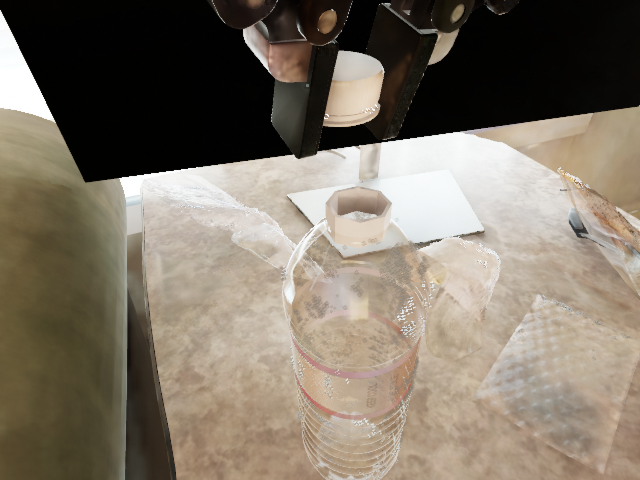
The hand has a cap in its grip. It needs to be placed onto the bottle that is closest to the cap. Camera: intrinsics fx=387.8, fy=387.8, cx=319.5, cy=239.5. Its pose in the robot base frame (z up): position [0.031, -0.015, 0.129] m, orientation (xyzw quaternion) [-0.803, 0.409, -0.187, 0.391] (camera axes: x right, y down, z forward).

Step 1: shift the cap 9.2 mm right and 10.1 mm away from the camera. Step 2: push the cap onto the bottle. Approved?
No. That move goes the wrong way. Swing the cap's rear end 3 degrees left and 5 degrees away from the camera, pivoting on its lower end. Shift the cap 9.2 mm right and 10.1 mm towards the camera. Then guide it straight on.

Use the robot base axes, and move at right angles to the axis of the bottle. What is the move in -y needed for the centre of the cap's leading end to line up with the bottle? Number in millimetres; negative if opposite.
+13.2

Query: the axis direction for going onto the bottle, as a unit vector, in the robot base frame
[0.00, 0.00, -1.00]

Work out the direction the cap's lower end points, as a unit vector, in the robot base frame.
[0.04, 0.08, -1.00]
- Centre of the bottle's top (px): [358, 203]
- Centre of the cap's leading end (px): [335, 106]
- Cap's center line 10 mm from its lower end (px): [337, 77]
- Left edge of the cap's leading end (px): [291, 104]
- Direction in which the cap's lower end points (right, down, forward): [-0.02, 0.73, 0.69]
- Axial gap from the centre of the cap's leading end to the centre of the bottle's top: 32.5 mm
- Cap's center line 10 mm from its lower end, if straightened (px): [335, 76]
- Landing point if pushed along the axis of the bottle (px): [335, 188]
